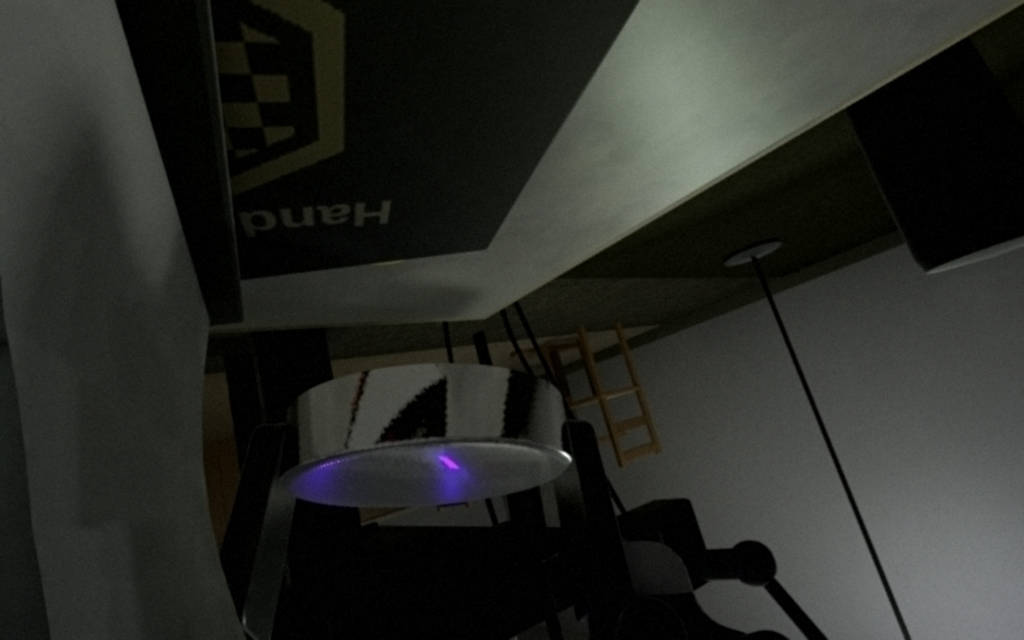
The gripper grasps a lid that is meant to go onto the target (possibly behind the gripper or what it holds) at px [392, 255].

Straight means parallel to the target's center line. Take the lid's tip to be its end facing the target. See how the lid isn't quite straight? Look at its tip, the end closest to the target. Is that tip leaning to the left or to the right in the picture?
Right
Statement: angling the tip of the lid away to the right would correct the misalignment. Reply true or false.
false
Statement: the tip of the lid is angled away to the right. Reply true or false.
true
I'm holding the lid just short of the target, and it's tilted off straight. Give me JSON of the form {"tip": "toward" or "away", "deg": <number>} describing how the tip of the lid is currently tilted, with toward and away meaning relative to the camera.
{"tip": "away", "deg": 14}
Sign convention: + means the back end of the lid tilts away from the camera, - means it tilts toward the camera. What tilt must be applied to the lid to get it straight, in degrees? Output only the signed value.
+14
